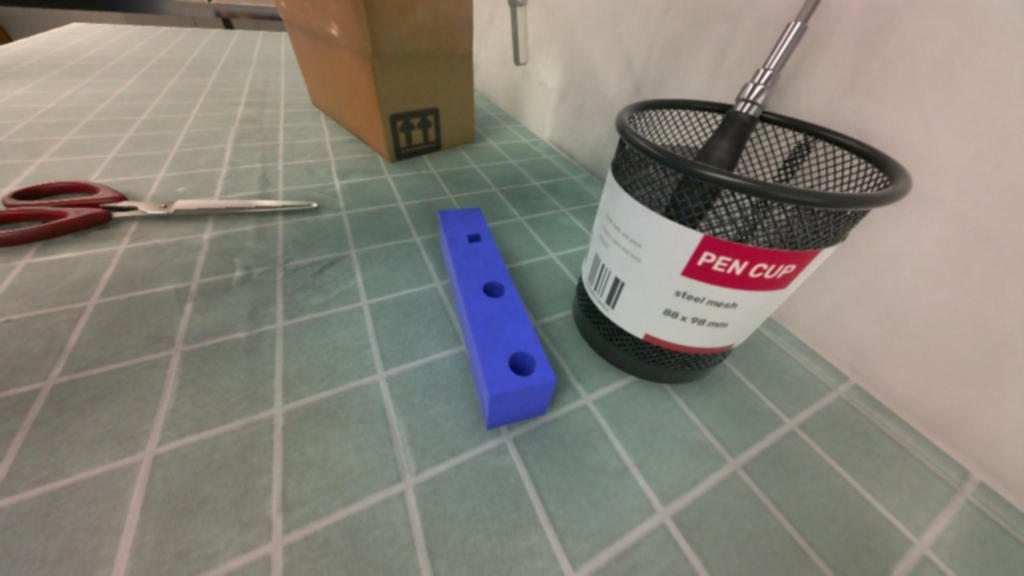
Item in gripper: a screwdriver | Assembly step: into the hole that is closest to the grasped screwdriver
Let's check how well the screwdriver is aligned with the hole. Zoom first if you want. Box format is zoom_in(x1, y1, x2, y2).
zoom_in(220, 0, 720, 500)
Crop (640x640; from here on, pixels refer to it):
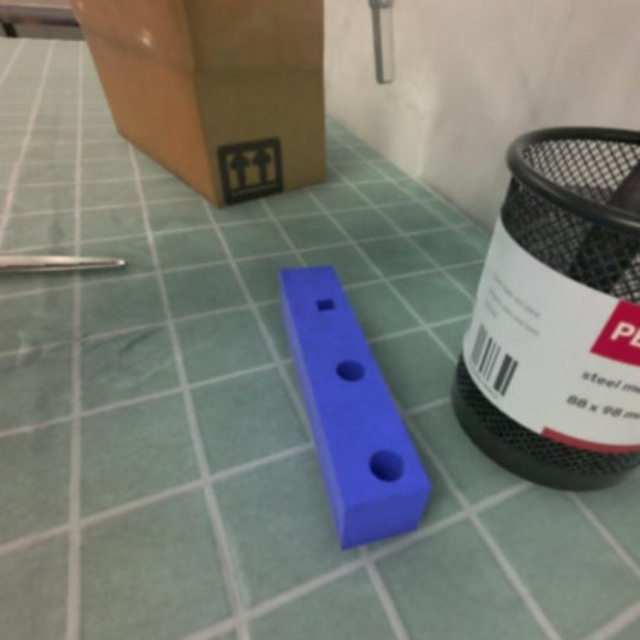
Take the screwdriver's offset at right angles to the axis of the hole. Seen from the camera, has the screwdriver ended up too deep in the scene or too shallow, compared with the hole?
Too deep
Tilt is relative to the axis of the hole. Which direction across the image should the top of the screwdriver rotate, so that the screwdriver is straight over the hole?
Right
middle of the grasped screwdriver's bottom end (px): (385, 83)
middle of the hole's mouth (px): (350, 370)
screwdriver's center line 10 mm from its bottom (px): (382, 24)
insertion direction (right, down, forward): [-0.09, 0.72, 0.69]
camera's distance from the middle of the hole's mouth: 14.7 cm
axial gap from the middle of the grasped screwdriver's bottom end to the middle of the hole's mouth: 85 mm
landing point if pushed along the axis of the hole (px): (360, 364)
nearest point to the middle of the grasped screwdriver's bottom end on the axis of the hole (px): (371, 85)
